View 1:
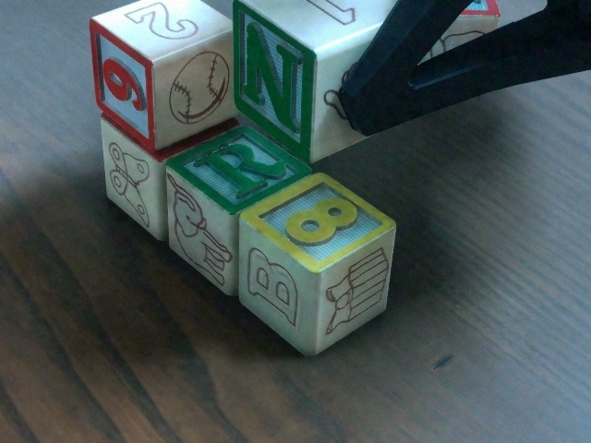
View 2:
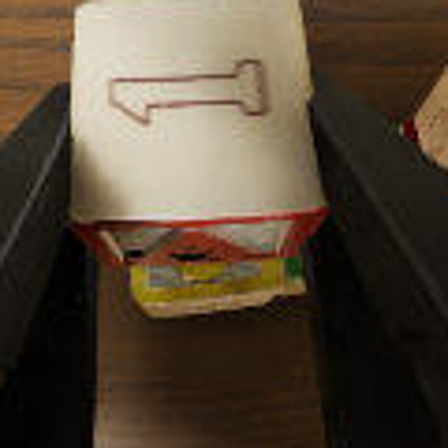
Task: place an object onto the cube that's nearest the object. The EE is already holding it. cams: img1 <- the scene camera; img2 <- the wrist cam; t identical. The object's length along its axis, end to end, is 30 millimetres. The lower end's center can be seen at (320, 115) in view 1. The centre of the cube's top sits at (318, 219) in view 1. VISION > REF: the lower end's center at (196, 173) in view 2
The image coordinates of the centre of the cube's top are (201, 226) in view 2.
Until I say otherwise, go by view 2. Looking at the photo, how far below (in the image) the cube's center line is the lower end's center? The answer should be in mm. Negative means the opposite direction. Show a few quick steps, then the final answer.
Lower end at (196, 173), cube at (201, 226)
Gap along the axis ≈ 32.8 mm
Pushed straight on, it lands at (199, 218)
Its miss has a component of 7.8 px up in the image
Scale that way ≈ 4.73 px/mm
Offset = 7.8 / 4.73 = 1.6 mm
Final answer: -1.6

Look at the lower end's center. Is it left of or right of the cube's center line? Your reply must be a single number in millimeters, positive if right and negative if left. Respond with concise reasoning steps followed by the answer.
Lower end at (196, 173), cube at (201, 226)
Gap along the axis ≈ 32.8 mm
Pushed straight on, it lands at (199, 218)
Its miss has a component of 1.7 px left
Scale that way ≈ 4.99 px/mm
Offset = 1.7 / 4.99 = 0.3 mm
Final answer: -0.3

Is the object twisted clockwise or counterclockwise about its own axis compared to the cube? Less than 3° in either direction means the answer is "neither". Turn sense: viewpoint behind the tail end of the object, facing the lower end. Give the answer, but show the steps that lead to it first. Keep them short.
Across its lower end, its midline runs from (104, 177) to (288, 167)
Matched to the cube, that would run from (104, 184) to (287, 160)
So it's rolled about 4° clockwise
Final answer: Clockwise

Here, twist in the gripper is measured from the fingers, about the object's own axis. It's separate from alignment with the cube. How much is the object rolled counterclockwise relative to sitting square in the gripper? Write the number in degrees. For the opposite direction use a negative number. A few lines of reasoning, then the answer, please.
Across its lower end, its midline runs from (104, 177) to (288, 167)
Square in the fingers, that would run from (104, 178) to (288, 166)
So it's rolled about 1° clockwise
Final answer: -1

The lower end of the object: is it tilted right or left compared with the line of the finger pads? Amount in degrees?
0°
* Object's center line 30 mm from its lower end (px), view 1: (326, 2)
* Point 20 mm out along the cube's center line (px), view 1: (322, 156)
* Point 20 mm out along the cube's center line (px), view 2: (199, 202)
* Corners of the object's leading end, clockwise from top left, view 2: (104, 93), (279, 83), (298, 258), (103, 268)
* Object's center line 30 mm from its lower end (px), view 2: (192, 99)
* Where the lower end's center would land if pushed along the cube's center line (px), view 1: (313, 222)
